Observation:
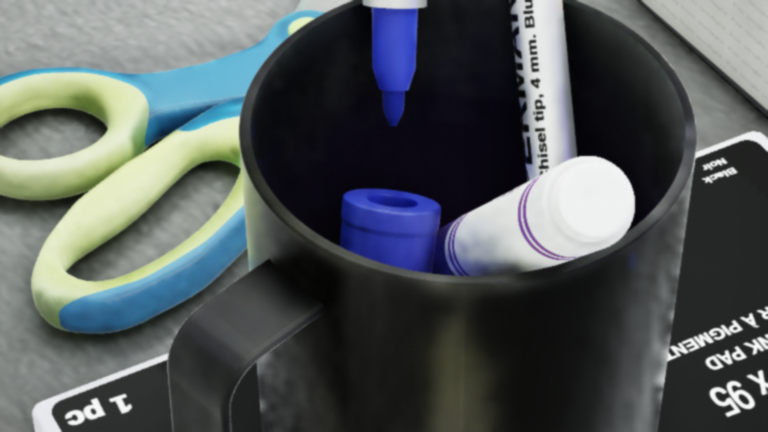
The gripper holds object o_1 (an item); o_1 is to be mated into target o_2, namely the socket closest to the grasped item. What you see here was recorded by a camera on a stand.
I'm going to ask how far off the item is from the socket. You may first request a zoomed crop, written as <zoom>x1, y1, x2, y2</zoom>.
<zoom>220, 0, 540, 320</zoom>
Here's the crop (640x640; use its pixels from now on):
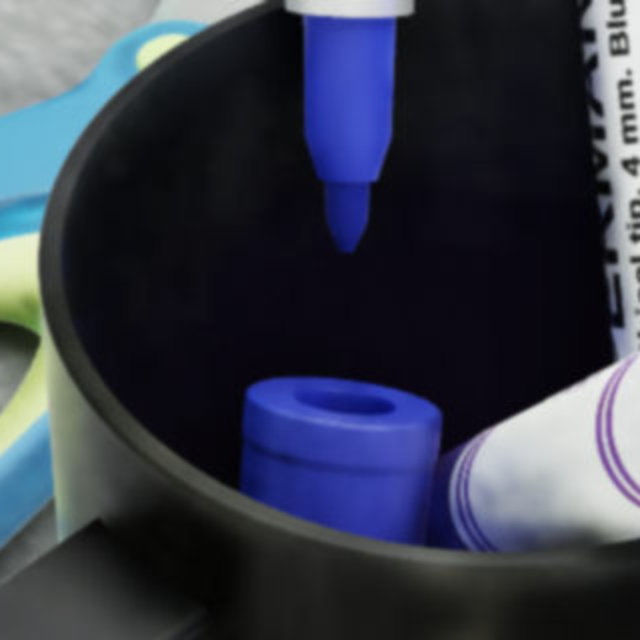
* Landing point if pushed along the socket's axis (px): [328, 404]
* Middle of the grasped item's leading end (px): [346, 251]
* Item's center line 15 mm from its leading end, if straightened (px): [364, 96]
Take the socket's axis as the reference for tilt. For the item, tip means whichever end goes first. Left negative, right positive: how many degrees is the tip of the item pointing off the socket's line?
5°
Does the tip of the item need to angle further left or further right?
Further left
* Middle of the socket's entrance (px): [344, 401]
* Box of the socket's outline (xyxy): [295, 389, 393, 414]
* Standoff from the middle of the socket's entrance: 15.1 mm
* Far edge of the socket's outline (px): [345, 390]
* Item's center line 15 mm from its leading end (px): [349, 94]
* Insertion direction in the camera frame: [-0.11, 0.97, 0.24]
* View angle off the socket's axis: 77°
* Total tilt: 6°
